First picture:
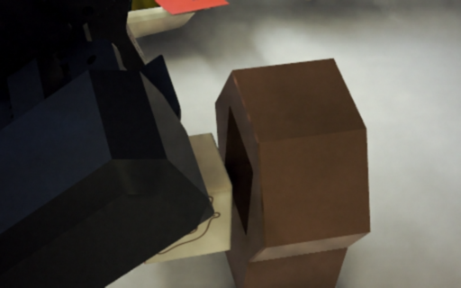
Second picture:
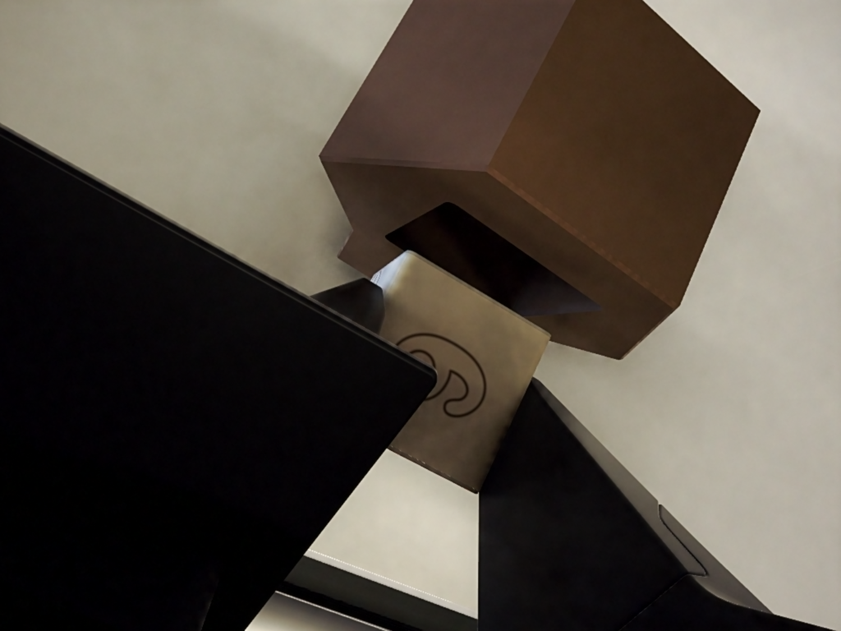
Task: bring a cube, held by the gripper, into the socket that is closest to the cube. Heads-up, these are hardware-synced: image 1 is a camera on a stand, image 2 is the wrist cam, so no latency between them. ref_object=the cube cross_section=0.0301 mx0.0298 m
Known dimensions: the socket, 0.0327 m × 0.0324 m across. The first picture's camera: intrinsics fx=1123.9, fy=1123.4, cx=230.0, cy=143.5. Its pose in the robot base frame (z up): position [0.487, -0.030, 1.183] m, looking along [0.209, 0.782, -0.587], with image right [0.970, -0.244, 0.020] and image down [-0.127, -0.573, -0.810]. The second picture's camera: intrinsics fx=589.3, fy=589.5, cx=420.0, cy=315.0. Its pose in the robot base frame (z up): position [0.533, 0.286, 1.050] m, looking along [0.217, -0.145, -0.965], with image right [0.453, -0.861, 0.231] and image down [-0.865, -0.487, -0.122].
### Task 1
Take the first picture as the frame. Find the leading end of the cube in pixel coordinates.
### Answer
[221, 190]
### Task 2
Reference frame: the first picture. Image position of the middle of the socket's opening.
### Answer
[237, 170]
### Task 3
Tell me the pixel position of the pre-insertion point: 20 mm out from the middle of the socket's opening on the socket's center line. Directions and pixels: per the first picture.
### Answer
[180, 178]
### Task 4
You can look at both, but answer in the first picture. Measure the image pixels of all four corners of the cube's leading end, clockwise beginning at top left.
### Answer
[211, 130], [232, 186], [230, 251], [210, 195]
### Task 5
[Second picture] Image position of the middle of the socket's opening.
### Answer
[483, 269]
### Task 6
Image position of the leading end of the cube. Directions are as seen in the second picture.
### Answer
[454, 302]
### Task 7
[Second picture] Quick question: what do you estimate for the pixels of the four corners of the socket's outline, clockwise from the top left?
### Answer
[382, 237], [449, 200], [607, 310], [507, 317]
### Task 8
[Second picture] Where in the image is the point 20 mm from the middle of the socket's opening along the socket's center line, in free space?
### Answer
[434, 367]
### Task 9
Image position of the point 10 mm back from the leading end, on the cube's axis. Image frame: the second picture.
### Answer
[431, 347]
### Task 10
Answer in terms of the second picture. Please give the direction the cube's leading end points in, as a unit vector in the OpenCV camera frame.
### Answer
[0.45, -0.87, 0.20]
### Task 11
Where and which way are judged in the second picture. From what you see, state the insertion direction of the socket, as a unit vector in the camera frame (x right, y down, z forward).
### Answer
[0.45, -0.86, 0.22]
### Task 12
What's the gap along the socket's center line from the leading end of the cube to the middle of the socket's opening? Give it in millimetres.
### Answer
6 mm
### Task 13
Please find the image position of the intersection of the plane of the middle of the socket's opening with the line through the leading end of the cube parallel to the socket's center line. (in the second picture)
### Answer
[467, 277]
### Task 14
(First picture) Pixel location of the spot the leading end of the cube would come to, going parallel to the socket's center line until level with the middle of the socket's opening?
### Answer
[237, 188]
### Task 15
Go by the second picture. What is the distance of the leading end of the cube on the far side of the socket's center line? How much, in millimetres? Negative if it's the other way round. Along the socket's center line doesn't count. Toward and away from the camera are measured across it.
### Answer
8
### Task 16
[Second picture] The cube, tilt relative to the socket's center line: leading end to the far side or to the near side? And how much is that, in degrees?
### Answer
1° to the near side
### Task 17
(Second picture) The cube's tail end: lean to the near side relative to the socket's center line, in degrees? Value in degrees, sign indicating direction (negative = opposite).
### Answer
-1
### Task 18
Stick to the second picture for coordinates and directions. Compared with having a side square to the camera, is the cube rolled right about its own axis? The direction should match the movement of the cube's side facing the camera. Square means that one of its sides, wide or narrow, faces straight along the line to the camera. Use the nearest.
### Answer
yes
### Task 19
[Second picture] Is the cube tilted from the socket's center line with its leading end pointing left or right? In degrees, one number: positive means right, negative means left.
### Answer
0
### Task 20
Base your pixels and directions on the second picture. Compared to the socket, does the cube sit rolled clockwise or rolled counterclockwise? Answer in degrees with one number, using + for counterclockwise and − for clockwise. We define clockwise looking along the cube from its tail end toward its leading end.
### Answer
6
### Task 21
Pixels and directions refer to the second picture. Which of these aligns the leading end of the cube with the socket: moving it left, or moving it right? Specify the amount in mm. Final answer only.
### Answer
2 mm right
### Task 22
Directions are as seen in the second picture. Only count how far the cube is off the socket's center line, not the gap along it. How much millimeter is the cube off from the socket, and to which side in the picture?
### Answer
2 mm to the left
